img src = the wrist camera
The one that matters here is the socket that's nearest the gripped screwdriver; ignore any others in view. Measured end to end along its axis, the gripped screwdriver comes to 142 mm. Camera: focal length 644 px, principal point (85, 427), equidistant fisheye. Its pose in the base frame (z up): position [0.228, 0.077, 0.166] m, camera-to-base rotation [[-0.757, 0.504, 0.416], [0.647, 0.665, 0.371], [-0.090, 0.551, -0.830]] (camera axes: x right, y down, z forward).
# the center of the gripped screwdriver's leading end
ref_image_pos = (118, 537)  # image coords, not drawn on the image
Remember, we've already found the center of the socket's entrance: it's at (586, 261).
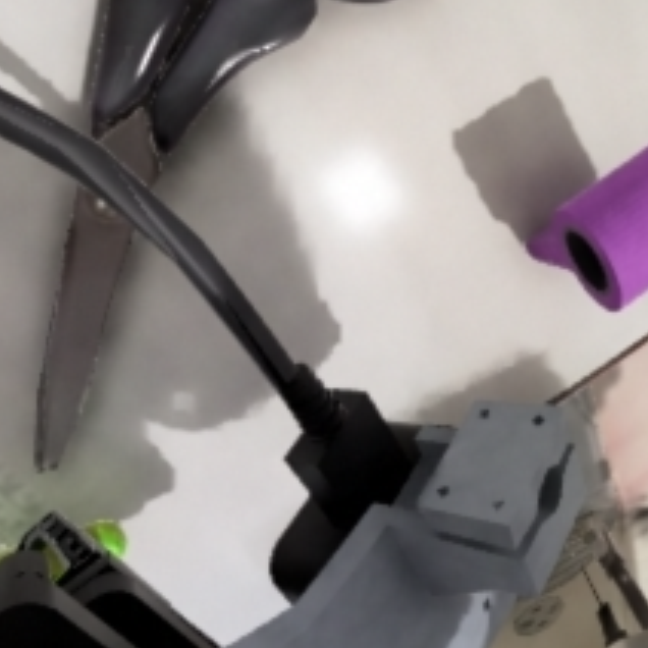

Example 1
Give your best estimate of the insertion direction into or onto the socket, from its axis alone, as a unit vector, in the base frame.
[-1.00, 0.00, 0.00]
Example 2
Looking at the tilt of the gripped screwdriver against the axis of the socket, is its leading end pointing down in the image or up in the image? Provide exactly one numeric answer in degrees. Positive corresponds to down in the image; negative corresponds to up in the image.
9
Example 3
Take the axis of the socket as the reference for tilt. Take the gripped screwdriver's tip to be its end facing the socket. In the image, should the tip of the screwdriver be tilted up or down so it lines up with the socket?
up
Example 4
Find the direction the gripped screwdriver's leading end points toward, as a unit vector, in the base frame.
[-0.95, -0.03, 0.30]
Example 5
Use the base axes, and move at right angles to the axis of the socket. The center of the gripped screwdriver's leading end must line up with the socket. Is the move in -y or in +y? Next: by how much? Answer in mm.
-y, 0.6 mm
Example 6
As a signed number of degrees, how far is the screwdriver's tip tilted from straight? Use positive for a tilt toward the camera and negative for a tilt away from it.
+15°
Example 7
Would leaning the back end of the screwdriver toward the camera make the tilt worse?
No
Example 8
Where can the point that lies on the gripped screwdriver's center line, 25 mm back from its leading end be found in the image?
(60, 556)
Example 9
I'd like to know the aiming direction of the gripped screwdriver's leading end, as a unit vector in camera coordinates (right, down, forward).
[0.68, -0.34, -0.65]
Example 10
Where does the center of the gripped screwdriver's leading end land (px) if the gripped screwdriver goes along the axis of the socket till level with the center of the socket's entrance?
(576, 256)
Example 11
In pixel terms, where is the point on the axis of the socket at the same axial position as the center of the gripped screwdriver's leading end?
(116, 549)
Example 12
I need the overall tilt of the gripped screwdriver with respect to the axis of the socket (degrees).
17°
